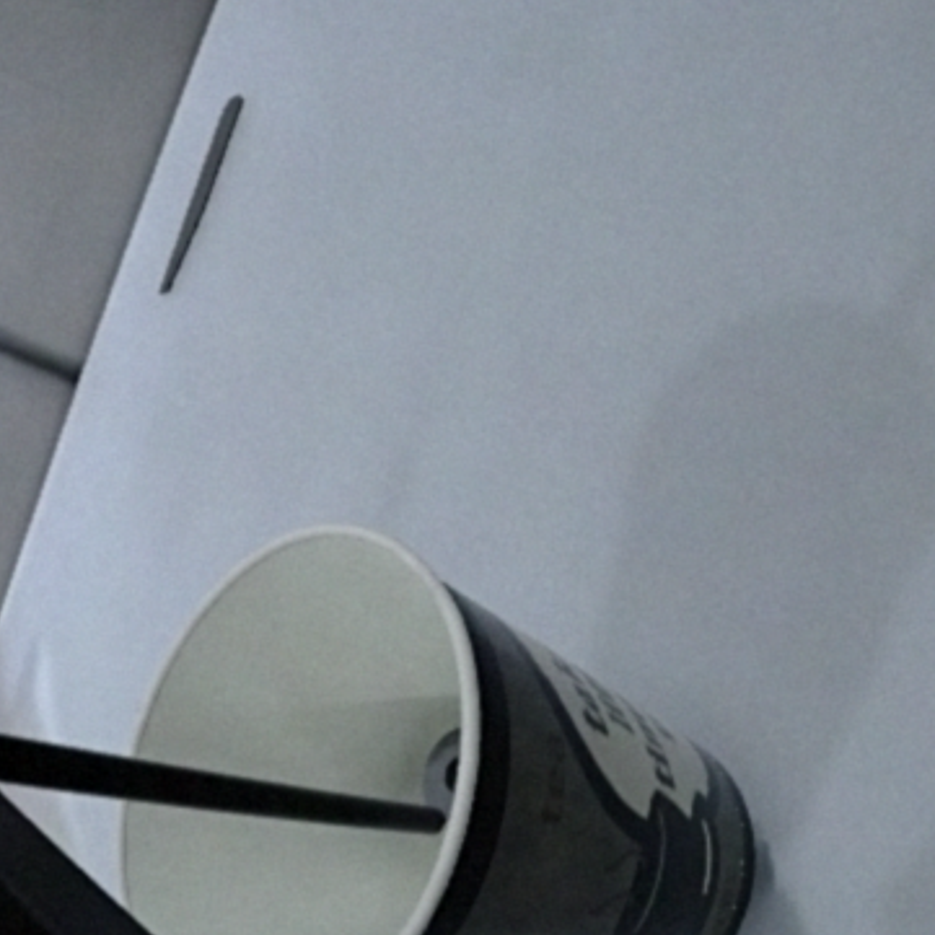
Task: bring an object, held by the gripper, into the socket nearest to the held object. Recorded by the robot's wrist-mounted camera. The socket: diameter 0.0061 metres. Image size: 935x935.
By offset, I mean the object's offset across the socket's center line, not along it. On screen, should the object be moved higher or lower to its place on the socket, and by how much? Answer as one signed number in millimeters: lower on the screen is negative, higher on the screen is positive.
+8.5 mm
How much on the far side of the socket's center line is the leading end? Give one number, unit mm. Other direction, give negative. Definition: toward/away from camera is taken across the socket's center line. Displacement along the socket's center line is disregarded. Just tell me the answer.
-1.2
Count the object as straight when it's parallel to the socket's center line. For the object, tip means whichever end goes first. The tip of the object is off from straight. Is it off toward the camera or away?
away
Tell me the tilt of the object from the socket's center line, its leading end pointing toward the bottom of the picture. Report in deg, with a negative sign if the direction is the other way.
-2
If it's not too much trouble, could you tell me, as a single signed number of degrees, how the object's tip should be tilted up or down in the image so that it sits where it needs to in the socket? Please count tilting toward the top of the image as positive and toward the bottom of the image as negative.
-2°
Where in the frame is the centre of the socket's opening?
(457, 774)
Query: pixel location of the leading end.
(432, 821)
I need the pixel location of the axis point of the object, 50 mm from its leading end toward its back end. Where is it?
(263, 799)
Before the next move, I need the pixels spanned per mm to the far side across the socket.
4.3
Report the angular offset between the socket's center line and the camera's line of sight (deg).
45°
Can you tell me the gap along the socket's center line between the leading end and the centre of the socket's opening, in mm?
3.9 mm
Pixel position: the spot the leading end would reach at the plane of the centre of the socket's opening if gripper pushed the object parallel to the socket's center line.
(448, 825)
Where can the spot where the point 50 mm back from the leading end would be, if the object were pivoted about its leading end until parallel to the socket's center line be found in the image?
(179, 754)
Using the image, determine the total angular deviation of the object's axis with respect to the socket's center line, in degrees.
20°
